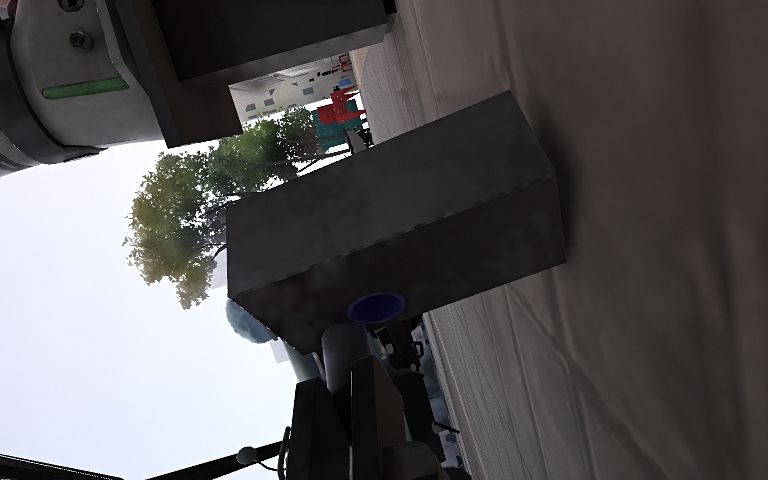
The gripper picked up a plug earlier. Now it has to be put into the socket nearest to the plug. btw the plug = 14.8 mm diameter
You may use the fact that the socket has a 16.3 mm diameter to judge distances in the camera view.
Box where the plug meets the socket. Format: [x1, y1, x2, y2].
[260, 240, 480, 460]
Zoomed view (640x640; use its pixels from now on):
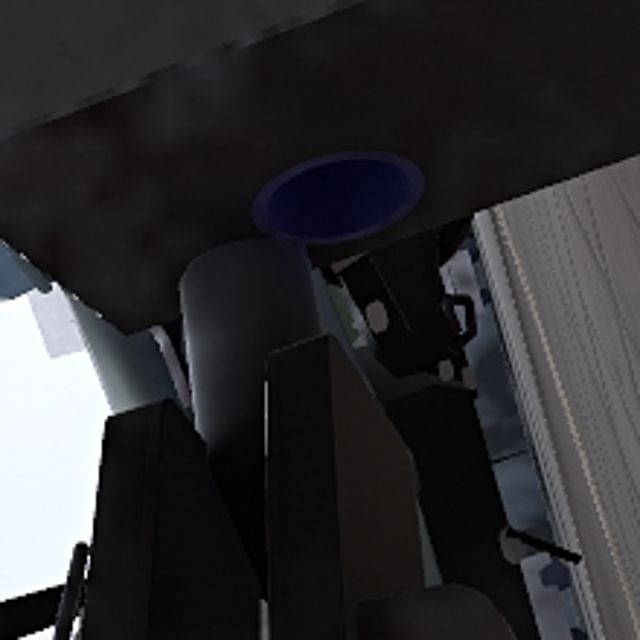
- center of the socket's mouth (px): (338, 199)
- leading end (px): (244, 260)
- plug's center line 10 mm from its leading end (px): (257, 342)
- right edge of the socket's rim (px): (410, 185)
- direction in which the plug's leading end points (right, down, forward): [-0.18, -0.78, 0.60]
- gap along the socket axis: 3.3 mm
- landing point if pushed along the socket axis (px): (240, 233)
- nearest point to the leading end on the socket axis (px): (344, 225)
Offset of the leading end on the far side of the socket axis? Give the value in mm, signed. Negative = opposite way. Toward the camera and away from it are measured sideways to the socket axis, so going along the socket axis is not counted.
+3.0
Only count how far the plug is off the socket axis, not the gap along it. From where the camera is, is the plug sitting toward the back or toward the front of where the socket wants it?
back
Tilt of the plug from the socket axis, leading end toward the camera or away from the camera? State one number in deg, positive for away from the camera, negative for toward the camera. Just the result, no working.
-0.1
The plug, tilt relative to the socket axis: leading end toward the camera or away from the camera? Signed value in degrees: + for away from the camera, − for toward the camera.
-0.1
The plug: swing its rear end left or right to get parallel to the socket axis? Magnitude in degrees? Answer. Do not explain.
0.7° right
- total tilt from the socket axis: 0.7°
